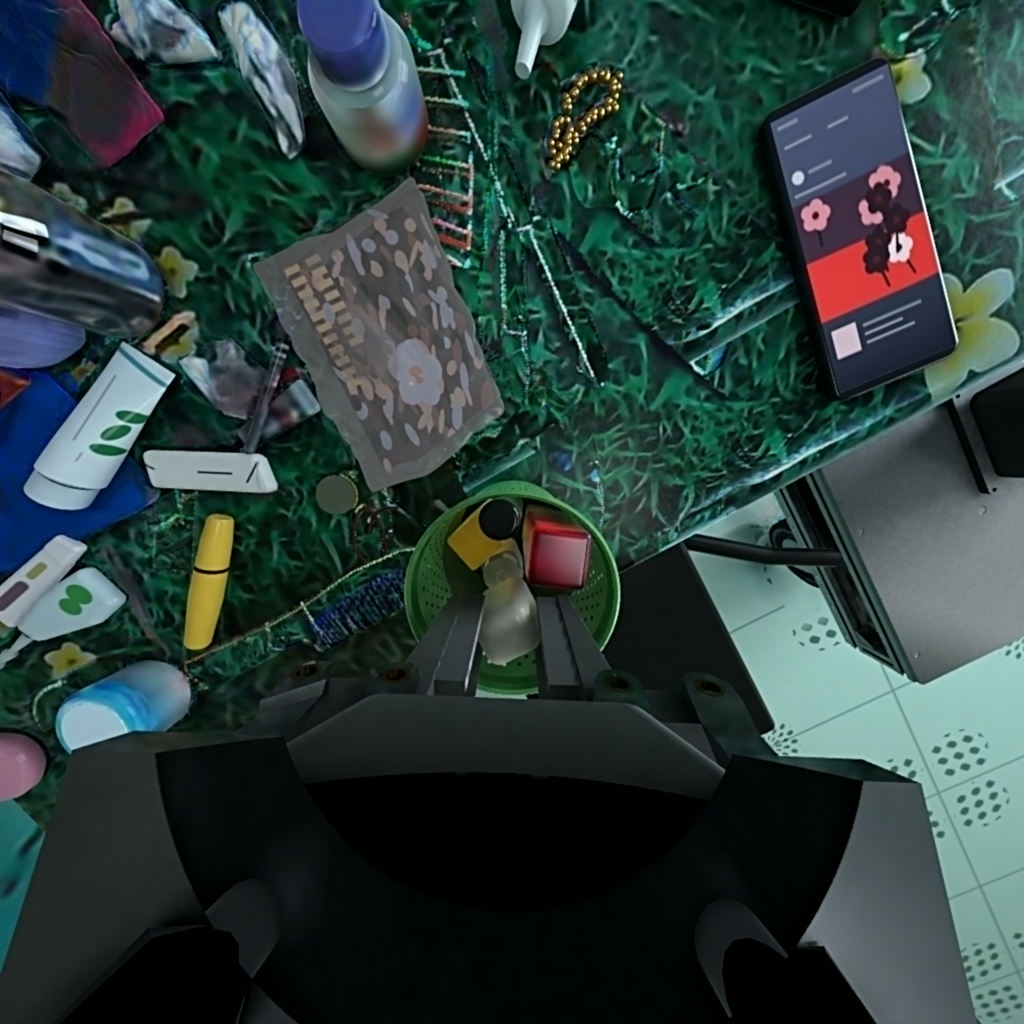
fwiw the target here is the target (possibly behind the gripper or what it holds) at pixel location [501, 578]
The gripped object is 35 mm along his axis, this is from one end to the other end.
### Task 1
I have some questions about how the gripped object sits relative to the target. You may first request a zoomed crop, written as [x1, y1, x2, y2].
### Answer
[480, 570, 580, 670]
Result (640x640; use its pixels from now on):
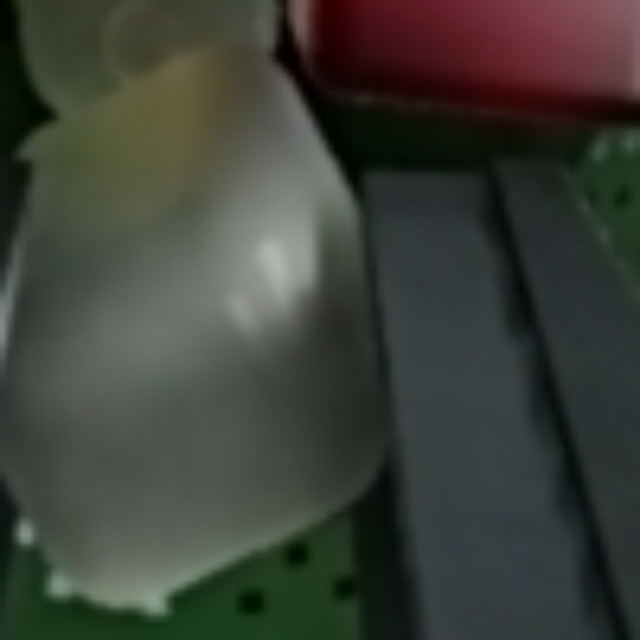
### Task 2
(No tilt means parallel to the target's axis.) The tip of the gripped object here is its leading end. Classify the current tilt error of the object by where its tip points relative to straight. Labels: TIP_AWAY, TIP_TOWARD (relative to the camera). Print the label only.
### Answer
TIP_AWAY
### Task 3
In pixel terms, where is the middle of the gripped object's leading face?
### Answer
[186, 210]
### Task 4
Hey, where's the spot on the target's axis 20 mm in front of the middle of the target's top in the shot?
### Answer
[128, 146]
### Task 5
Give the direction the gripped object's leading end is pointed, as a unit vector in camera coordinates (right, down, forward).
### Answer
[0.01, -0.11, 0.99]
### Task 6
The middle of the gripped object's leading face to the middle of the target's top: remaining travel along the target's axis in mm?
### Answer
32.2 mm
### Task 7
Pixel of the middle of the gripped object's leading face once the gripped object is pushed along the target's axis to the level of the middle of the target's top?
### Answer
[192, 54]
